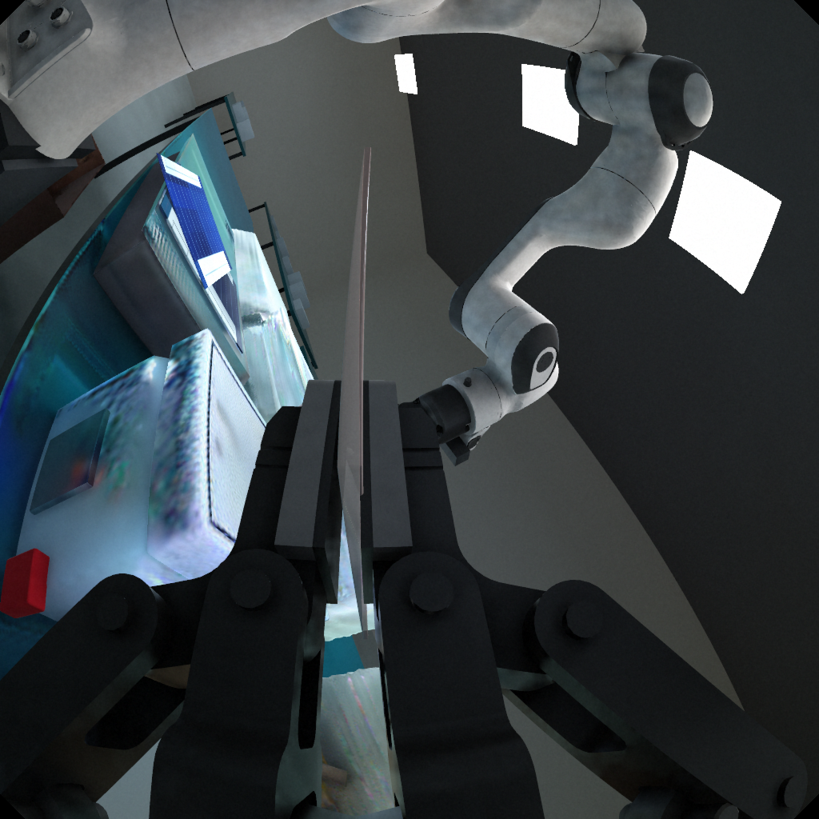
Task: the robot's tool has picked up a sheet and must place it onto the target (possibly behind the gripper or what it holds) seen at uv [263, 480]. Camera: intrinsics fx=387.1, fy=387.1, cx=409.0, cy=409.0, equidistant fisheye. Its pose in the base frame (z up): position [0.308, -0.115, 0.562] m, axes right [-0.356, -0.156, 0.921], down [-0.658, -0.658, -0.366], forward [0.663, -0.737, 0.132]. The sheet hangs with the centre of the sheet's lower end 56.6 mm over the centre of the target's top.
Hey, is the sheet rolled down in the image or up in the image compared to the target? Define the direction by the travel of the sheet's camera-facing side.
down
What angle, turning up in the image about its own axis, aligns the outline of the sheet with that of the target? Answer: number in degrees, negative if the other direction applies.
+6
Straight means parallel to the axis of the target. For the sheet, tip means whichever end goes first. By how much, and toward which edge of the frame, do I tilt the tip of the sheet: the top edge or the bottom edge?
22° toward the bottom edge
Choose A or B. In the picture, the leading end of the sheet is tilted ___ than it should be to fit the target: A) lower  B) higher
B
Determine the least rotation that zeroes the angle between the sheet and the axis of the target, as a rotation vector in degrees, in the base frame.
[-14, 16, 0]
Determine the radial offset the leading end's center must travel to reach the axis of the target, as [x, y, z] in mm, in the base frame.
[9.0, -15.1, 0.0]
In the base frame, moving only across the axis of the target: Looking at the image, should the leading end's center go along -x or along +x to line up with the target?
+x
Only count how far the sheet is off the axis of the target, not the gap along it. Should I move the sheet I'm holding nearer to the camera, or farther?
I should move it farther.
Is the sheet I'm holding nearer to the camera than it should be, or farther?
It's nearer than it should be.
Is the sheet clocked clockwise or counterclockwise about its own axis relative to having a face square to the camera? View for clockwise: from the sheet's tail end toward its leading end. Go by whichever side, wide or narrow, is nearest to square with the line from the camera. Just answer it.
clockwise
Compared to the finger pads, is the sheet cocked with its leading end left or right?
left
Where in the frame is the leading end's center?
[356, 437]
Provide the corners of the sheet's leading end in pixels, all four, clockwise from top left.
[364, 146], [359, 432], [363, 639], [336, 467]
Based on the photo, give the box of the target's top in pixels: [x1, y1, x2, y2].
[202, 327, 330, 619]
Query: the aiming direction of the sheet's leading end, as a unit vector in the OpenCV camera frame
[-0.99, 0.00, -0.12]
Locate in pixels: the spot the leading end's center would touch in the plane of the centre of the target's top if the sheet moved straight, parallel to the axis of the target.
[252, 478]
